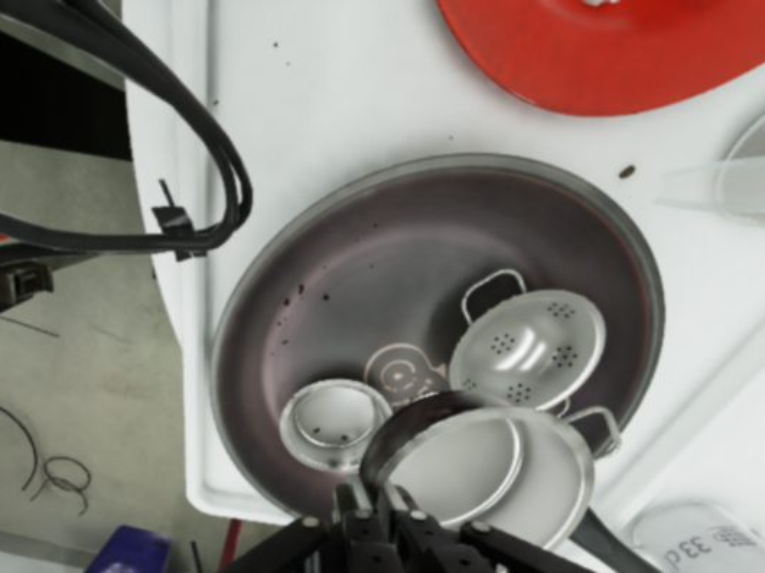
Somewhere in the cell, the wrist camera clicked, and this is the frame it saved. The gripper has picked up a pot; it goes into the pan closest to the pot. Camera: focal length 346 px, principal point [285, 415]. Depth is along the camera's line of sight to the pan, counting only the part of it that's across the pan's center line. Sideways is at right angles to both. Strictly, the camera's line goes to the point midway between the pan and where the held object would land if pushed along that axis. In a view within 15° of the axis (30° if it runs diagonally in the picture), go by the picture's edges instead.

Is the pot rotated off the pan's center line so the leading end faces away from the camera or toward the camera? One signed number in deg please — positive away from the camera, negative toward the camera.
5
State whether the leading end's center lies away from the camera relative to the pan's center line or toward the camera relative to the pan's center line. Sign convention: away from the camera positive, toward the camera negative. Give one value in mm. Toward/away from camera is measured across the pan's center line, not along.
-18
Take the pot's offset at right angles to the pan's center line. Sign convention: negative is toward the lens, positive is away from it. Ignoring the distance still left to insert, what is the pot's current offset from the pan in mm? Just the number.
-18
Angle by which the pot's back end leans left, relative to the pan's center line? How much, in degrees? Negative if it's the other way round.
-10
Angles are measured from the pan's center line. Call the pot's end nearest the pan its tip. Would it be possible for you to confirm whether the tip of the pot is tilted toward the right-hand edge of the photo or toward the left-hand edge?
It is tilted toward the left-hand edge.
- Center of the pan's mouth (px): [413, 411]
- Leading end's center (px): [439, 465]
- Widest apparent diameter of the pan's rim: 451 px
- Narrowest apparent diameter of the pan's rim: 353 px
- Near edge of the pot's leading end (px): [411, 401]
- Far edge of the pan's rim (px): [464, 530]
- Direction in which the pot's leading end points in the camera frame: [-0.03, -0.42, 0.91]
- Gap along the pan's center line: 80 mm
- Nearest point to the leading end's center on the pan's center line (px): [445, 488]
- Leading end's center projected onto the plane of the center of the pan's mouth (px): [407, 391]
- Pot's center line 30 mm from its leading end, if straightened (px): [459, 509]
